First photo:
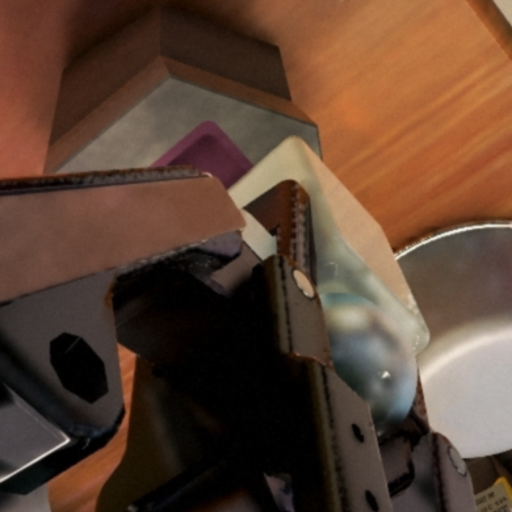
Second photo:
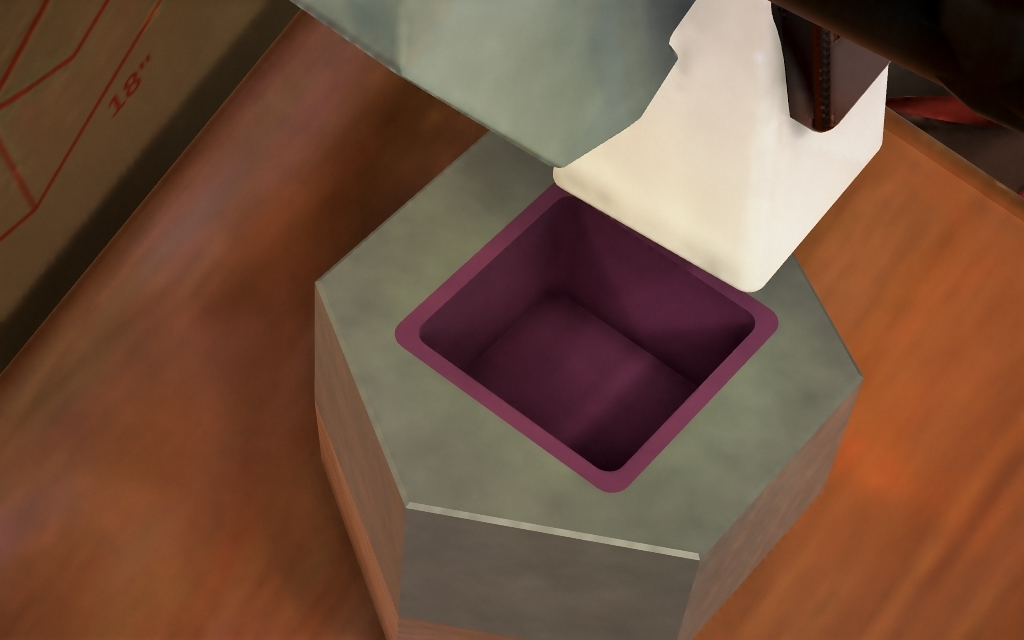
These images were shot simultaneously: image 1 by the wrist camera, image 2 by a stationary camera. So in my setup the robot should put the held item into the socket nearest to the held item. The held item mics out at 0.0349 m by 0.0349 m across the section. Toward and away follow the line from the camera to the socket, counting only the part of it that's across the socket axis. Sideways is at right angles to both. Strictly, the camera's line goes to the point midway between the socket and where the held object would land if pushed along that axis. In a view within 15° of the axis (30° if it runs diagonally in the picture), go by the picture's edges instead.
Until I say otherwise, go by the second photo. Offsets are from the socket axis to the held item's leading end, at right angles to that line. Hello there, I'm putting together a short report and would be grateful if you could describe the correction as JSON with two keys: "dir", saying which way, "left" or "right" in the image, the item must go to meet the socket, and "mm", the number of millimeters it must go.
{"dir": "left", "mm": 14}
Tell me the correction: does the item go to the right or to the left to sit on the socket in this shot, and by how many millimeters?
To the left, 14 millimeters
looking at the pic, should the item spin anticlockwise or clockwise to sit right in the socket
clockwise
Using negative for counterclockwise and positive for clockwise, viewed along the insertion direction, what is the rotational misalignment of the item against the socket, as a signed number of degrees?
-2°
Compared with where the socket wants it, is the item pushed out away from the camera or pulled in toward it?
Pushed out
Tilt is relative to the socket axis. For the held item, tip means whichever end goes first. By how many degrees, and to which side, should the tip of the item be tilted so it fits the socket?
5° to the left
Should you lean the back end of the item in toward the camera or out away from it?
away
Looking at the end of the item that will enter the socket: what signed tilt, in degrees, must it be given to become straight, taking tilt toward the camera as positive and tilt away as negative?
2°
